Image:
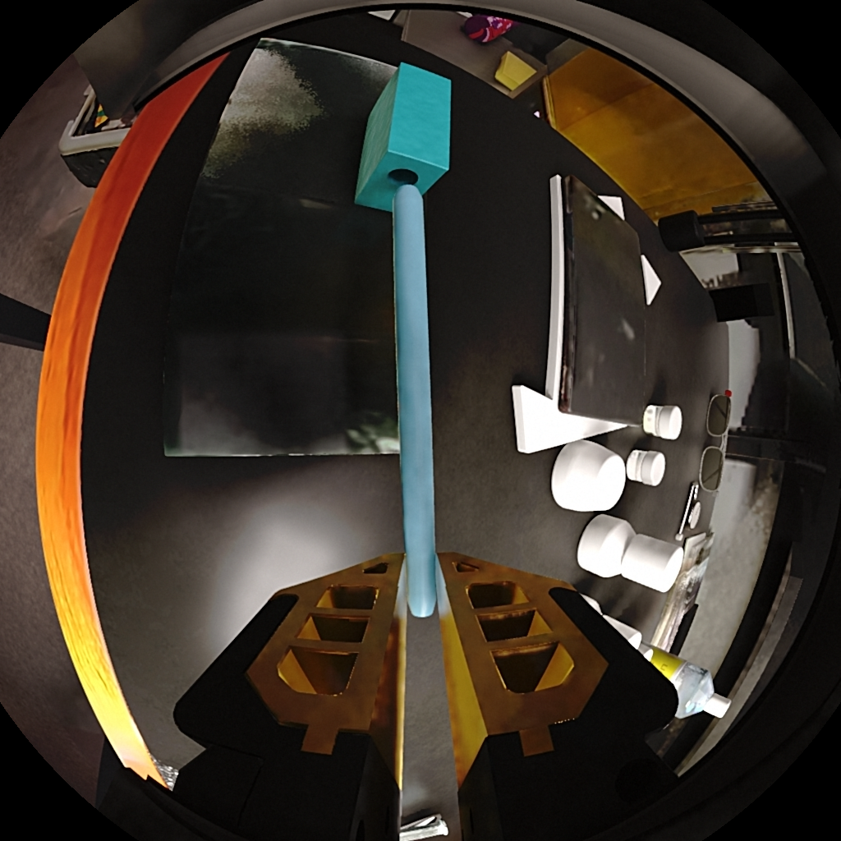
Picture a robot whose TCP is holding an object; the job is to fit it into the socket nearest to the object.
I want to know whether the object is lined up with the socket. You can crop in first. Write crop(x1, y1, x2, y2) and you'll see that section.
crop(300, 140, 480, 320)
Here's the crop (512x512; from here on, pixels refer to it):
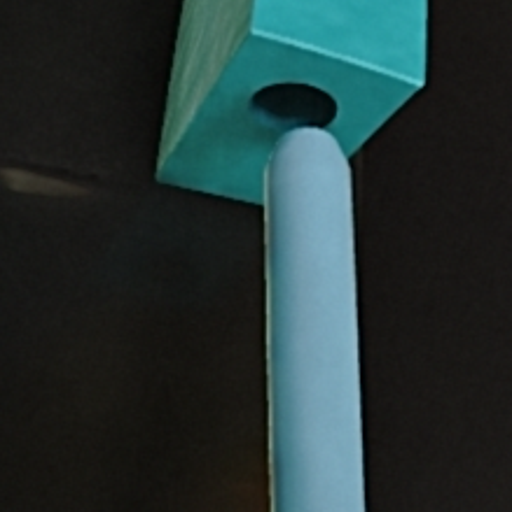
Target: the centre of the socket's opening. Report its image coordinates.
x=292, y=108
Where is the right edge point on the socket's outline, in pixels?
x=338, y=111
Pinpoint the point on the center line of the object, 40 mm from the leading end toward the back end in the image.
x=316, y=468
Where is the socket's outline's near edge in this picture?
x=294, y=82
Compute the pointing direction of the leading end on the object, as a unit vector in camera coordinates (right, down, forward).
[-0.04, -1.00, 0.05]
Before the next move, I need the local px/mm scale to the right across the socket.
8.5
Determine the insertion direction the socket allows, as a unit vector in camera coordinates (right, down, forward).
[0.05, -1.00, -0.06]
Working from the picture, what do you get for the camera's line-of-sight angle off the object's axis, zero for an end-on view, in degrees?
50°
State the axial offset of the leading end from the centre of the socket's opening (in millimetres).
9.8 mm
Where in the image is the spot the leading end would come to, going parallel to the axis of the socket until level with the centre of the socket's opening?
x=312, y=81
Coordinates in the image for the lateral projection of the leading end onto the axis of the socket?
x=286, y=172
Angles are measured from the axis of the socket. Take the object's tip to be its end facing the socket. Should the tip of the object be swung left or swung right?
It should be swung right.
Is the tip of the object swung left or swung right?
It's swung left.
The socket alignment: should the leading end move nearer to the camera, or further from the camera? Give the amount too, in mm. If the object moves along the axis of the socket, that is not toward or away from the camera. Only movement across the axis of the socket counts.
further, 5.8 mm
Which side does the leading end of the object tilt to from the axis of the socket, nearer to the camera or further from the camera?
further
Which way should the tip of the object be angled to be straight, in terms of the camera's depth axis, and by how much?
Toward the camera, 6°
